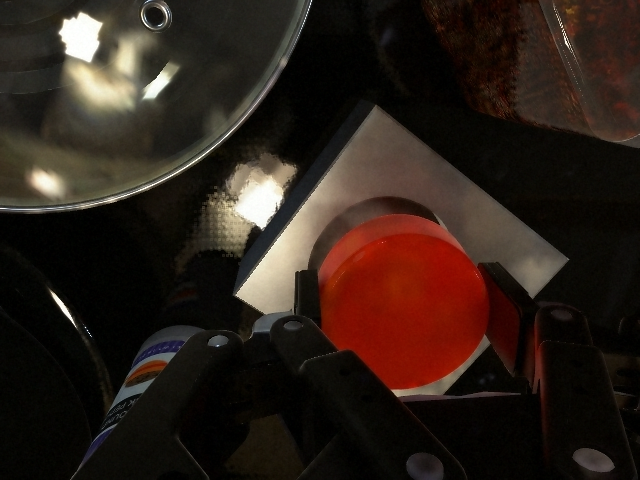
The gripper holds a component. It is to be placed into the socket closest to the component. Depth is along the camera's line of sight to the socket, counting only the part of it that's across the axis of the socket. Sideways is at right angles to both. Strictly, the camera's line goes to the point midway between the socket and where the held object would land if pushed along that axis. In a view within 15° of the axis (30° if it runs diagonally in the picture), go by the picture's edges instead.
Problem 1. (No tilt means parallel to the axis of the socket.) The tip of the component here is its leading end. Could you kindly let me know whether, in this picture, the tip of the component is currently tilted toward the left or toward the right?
The tip is tilted toward the right.
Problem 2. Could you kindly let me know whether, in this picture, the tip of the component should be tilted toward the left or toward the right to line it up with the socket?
The tip should be tilted toward the left.
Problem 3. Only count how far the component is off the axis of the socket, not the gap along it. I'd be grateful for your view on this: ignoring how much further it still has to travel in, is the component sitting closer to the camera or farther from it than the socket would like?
farther
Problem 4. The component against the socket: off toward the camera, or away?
away
